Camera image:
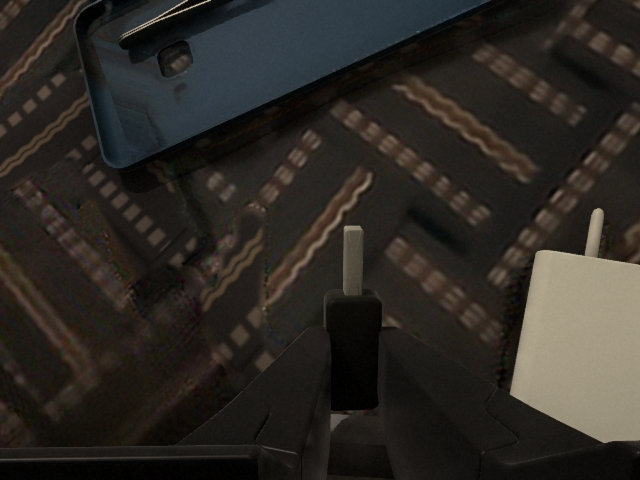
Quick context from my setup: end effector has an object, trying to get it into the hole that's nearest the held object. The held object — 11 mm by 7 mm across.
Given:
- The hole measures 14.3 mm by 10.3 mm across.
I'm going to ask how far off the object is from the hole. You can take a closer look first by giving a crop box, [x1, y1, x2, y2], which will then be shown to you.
[170, 120, 530, 480]
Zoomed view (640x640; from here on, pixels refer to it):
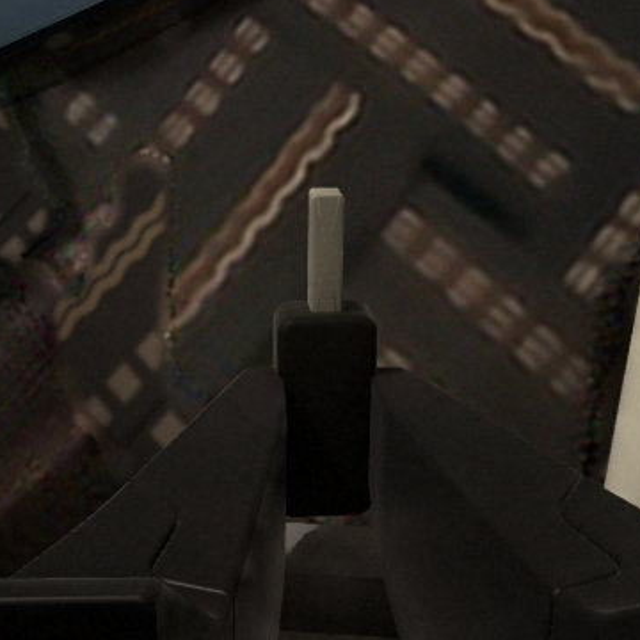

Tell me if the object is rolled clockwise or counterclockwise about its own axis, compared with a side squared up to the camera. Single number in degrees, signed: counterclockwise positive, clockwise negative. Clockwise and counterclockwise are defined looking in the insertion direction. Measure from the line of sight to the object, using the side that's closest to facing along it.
7

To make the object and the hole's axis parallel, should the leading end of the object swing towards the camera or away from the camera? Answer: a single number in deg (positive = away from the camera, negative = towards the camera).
-1

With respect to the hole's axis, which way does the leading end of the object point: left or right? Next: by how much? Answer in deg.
0 degrees

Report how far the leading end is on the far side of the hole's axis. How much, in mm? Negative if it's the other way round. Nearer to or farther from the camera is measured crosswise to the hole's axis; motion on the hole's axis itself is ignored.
9.7

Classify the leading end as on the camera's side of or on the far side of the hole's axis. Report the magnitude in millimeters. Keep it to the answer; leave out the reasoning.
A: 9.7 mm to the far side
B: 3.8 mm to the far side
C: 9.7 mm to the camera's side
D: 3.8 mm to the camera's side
A

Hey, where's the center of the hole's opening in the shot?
(341, 603)

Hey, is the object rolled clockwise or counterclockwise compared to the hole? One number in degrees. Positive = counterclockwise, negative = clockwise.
8

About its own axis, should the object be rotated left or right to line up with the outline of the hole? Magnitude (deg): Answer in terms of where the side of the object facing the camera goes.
8 degrees left

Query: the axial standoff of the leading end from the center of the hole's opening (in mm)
6.2

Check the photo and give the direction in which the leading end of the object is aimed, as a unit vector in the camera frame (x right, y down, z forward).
[0.00, 0.97, 0.23]

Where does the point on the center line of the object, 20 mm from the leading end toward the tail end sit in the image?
(324, 341)

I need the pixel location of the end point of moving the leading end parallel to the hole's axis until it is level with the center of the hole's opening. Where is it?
(320, 551)

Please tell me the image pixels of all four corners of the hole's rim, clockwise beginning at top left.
(278, 572), (405, 579), (411, 639), (271, 630)

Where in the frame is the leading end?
(321, 503)
